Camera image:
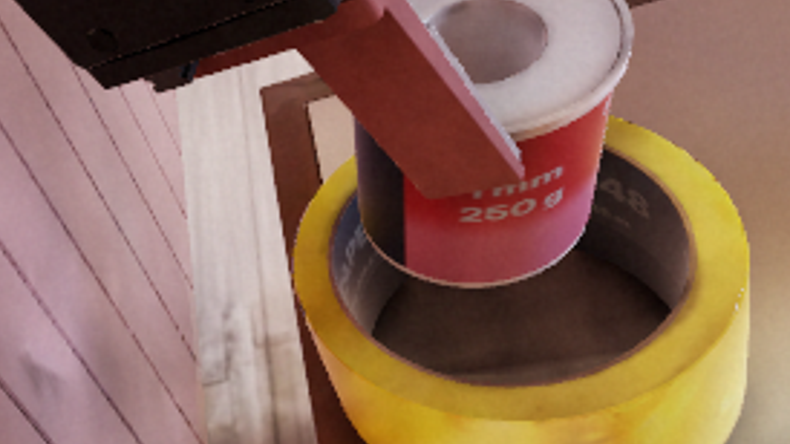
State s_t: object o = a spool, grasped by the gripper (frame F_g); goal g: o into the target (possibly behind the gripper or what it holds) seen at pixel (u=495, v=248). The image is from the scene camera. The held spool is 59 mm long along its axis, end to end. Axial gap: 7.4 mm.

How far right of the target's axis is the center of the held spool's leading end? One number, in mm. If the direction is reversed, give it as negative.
-3.2
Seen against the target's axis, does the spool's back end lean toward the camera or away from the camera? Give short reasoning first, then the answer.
Lower end at (470, 202)
50 mm back along its center line: (477, 64)
If it were straight, that would be at (438, 62)
The difference has a component of 9.7 px toward the camera
At about 3.14 px/mm, that's 9.7 / 3.14 = 3.1 mm
Its back end leans asin(3.1 / 50) = 4° that way, so its lower end points away from the camera
Answer: Toward
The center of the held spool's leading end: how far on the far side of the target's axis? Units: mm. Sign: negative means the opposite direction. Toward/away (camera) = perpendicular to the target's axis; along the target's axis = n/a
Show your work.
Lower end at (470, 202), target at (495, 248)
Gap along the axis ≈ 7.4 mm
Pushed straight in, it lands at (474, 220)
Its miss has a component of 31.7 px away from the camera
Scale that way ≈ 3.1 px/mm
Offset = 31.7 / 3.1 = 10.2 mm
Answer: 10.2
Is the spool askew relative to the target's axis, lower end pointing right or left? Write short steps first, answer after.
Lower end at (470, 202)
50 mm back along its center line: (477, 64)
If it were straight, that would be at (438, 62)
The difference has a component of 38.2 px right
At about 5.14 px/mm, that's 38.2 / 5.14 = 7.4 mm
Its back end leans asin(7.4 / 50) = 9° that way, so its lower end points left
Answer: Left
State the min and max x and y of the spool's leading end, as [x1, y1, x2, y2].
[360, 124, 589, 287]
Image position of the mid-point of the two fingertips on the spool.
(492, 65)
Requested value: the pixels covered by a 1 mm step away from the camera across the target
3.2
